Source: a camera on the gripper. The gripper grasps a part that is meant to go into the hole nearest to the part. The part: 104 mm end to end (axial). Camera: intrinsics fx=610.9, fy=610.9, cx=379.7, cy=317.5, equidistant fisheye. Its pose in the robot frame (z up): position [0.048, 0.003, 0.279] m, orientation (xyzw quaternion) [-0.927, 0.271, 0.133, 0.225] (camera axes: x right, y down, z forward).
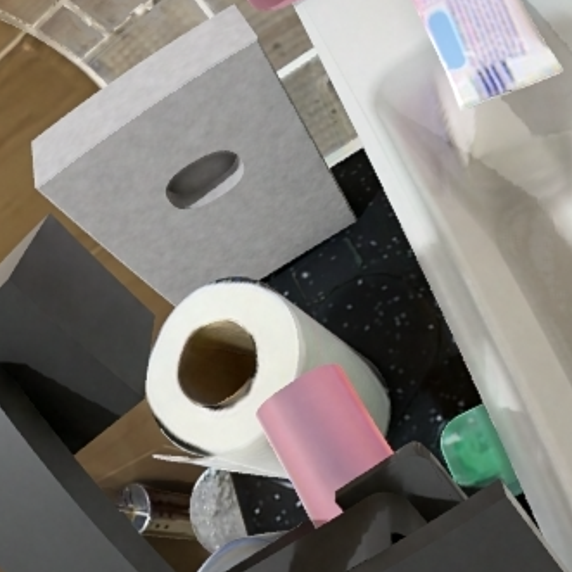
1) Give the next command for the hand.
Tilt the part's back end 3.7° left, pivoting on its leading end. Shift the part 4.9 mm away from the camera. Then push it straight in.
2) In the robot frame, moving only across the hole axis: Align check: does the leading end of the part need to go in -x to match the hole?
Yes
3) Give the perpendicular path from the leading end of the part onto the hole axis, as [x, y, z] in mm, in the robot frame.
[-1.6, 0.0, -4.6]
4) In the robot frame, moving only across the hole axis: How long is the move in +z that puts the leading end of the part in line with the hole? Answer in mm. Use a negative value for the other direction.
-4.6
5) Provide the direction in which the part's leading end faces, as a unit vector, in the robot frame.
[-0.06, 1.00, 0.03]
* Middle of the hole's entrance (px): [205, 180]
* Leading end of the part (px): [299, 394]
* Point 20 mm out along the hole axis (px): [216, 207]
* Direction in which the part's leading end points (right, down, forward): [-0.50, -0.73, 0.47]
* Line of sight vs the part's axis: 64.3°
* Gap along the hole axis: 124.4 mm
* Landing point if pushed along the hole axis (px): [202, 173]
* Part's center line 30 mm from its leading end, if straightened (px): [335, 467]
